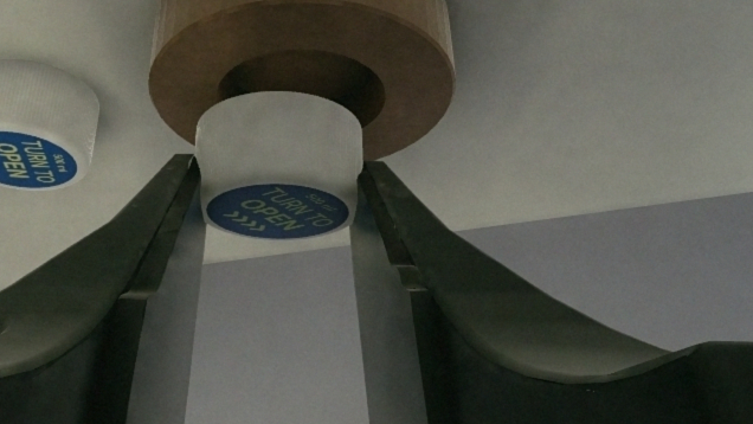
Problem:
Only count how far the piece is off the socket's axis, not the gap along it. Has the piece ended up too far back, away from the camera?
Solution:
Yes
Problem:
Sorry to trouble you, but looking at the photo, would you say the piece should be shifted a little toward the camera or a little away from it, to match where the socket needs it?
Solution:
toward
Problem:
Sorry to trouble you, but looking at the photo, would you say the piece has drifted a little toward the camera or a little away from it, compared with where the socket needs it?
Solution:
away
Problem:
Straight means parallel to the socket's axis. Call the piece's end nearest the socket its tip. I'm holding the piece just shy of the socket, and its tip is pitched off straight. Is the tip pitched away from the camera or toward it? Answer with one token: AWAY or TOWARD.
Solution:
TOWARD
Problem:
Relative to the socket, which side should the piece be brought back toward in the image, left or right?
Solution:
Right
